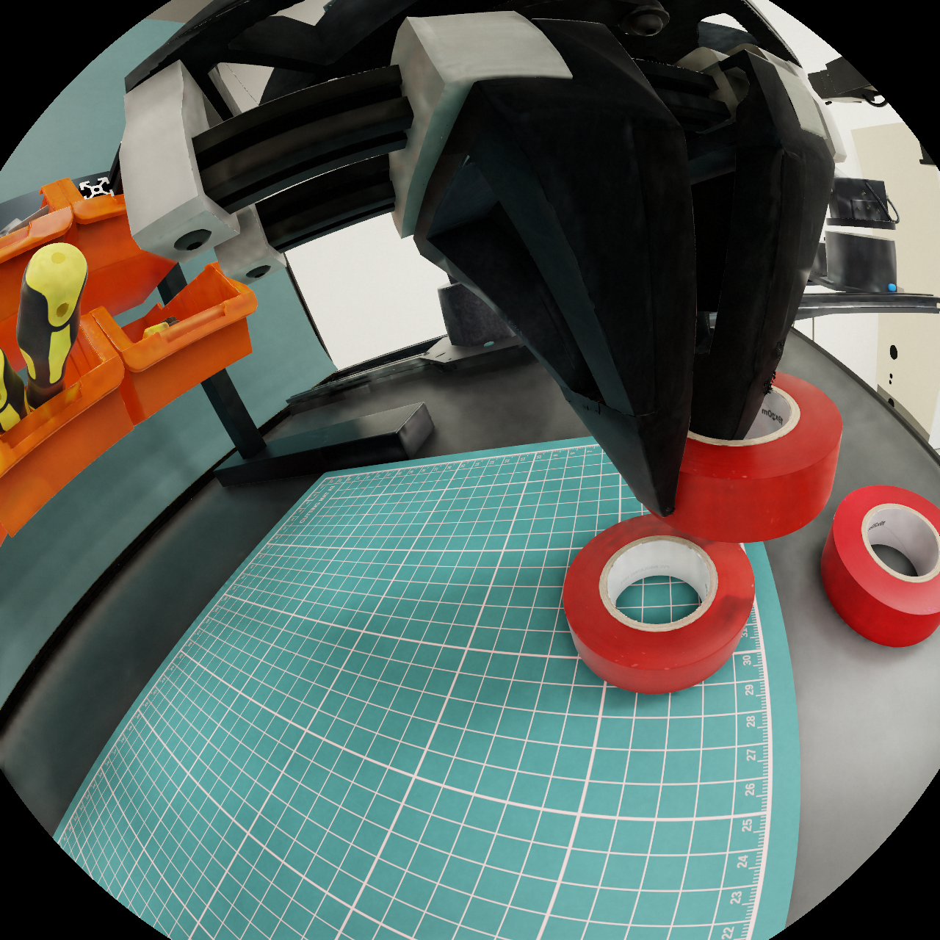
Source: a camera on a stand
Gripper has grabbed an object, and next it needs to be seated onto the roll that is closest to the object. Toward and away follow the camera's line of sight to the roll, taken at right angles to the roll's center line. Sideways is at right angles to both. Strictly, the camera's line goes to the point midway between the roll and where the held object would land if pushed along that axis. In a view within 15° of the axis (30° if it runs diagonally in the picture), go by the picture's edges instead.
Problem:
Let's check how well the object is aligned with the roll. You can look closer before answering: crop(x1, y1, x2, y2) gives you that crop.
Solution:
crop(480, 290, 940, 750)
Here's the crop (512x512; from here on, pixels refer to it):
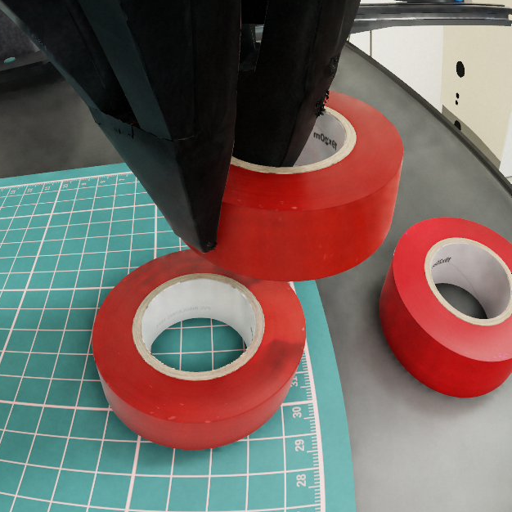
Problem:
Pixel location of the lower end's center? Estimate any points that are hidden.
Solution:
[280, 198]
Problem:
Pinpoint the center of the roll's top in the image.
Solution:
[199, 320]
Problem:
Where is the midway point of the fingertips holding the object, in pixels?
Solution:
[220, 210]
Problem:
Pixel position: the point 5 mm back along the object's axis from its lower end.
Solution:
[280, 181]
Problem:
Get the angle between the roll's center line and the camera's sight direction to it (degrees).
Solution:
39.3°
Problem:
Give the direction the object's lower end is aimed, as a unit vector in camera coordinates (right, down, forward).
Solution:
[0.35, 0.81, 0.47]
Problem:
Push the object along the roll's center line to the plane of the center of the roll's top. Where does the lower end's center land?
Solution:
[273, 275]
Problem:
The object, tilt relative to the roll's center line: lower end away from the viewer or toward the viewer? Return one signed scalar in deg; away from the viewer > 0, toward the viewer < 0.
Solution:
-0.1
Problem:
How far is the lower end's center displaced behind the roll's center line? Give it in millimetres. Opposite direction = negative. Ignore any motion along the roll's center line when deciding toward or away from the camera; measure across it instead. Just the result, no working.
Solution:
17.9
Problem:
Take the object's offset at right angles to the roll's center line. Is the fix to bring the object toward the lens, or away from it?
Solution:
Toward the lens, 17.9 mm.
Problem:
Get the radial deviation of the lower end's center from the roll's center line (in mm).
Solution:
27.3 mm
